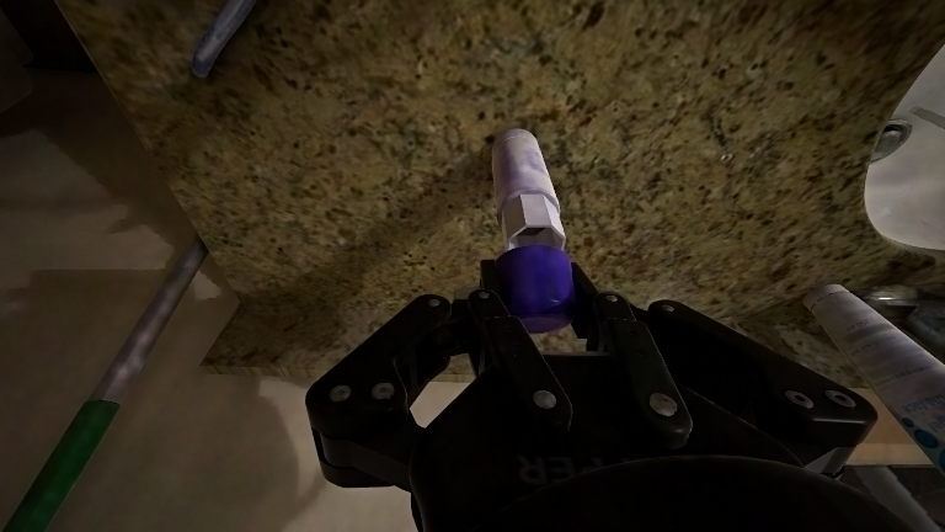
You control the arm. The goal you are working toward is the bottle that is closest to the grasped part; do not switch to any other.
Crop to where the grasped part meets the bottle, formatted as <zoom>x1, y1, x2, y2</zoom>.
<zoom>410, 220, 590, 400</zoom>
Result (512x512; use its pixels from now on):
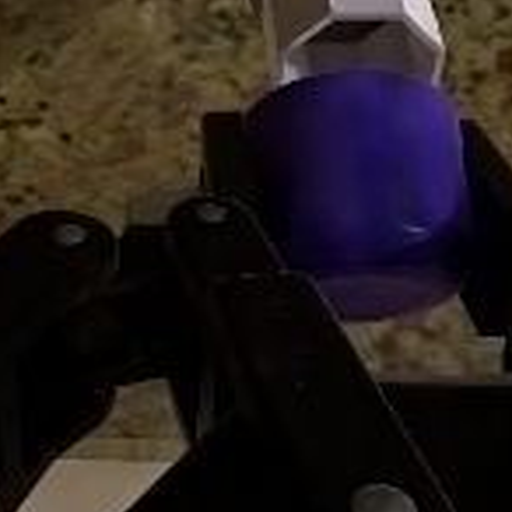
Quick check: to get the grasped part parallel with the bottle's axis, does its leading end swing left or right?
left
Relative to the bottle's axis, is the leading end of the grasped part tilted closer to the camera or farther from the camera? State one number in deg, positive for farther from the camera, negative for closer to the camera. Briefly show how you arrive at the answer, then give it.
If it were straight, the grasped part would be seen about 44° from end-on
It's seen about 62° from end-on
Its back end leans 62 - 44 = 18° farther from the camera, so its leading end points closer to the camera
So: -18
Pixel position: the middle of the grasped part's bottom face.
[345, 120]
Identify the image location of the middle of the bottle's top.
[357, 80]
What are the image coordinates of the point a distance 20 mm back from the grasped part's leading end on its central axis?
[356, 230]
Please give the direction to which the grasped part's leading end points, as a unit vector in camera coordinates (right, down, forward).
[0.00, -0.88, 0.47]
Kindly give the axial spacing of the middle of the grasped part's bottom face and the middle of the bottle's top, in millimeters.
9.4
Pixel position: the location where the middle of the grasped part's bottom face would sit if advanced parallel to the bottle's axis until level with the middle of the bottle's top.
[338, 84]
